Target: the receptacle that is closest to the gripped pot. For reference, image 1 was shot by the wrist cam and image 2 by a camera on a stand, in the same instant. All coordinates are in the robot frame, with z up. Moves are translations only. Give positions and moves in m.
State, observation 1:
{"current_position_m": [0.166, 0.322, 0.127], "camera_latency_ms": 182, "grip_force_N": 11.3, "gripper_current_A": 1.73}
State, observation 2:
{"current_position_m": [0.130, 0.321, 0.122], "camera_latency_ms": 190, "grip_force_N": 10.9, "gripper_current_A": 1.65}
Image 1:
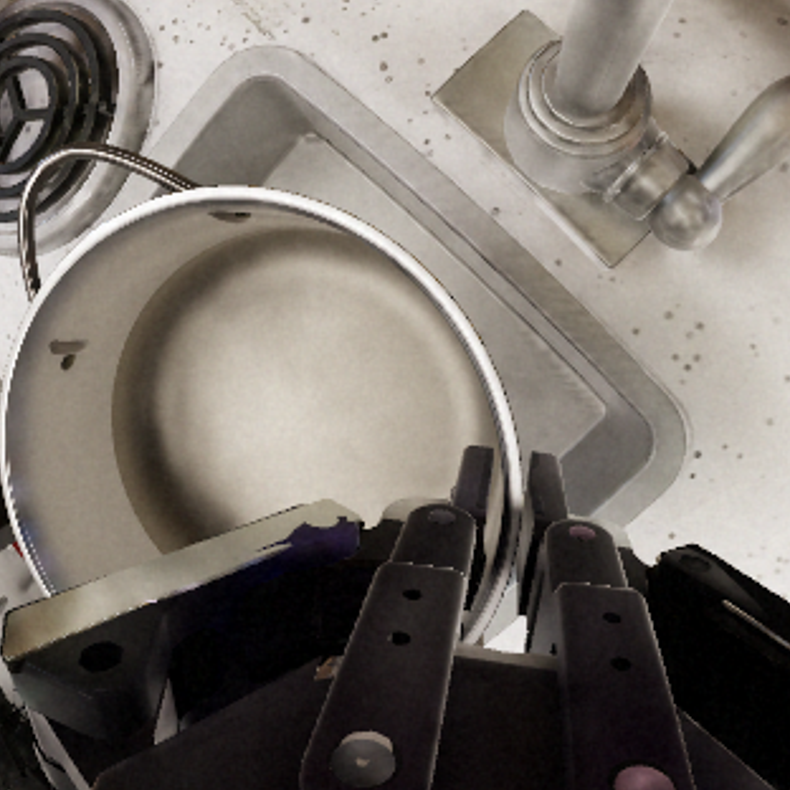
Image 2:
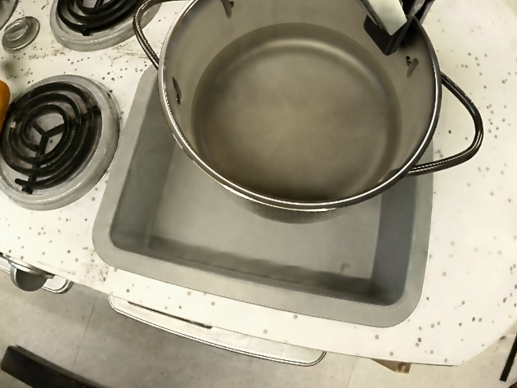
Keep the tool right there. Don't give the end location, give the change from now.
[0.000, 0.000, 0.000]
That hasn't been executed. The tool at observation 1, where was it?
[0.166, 0.322, 0.127]
